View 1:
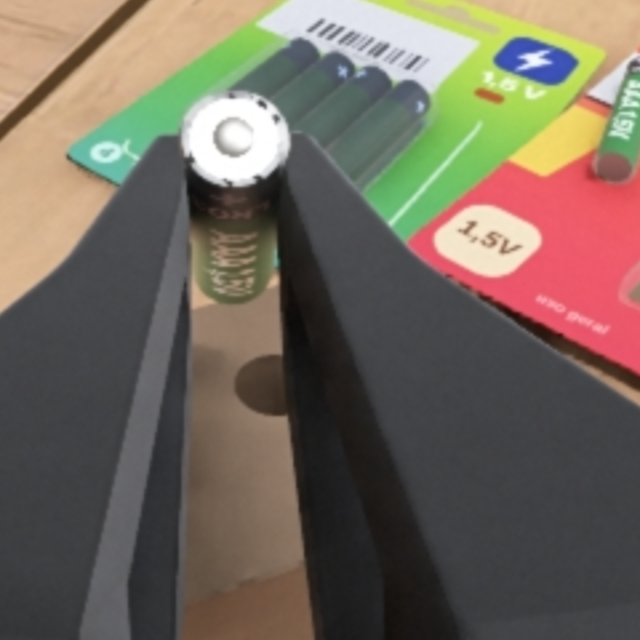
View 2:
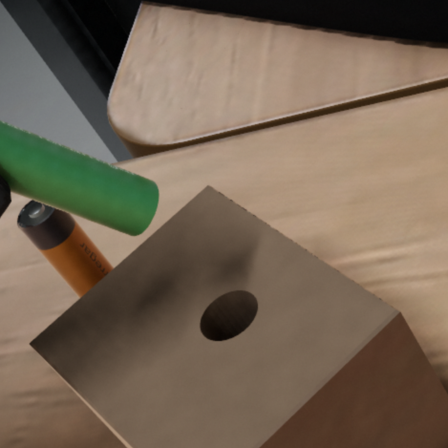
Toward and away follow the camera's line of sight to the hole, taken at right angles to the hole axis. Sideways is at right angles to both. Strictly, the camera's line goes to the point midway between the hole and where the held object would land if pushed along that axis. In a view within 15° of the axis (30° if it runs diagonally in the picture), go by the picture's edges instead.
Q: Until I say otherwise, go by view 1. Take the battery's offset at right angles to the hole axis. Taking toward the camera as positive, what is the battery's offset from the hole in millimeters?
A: 2.4 mm

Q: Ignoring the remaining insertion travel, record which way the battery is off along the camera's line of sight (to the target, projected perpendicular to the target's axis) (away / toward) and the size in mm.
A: Toward, 2.4 mm

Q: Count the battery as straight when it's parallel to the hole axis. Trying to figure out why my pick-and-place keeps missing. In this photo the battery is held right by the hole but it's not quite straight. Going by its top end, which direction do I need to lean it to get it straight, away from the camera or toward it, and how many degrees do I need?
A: Away from the camera, 31°

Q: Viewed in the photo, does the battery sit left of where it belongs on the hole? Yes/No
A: Yes

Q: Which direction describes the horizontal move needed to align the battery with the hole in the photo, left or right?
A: Right

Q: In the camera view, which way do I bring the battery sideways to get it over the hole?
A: To the right
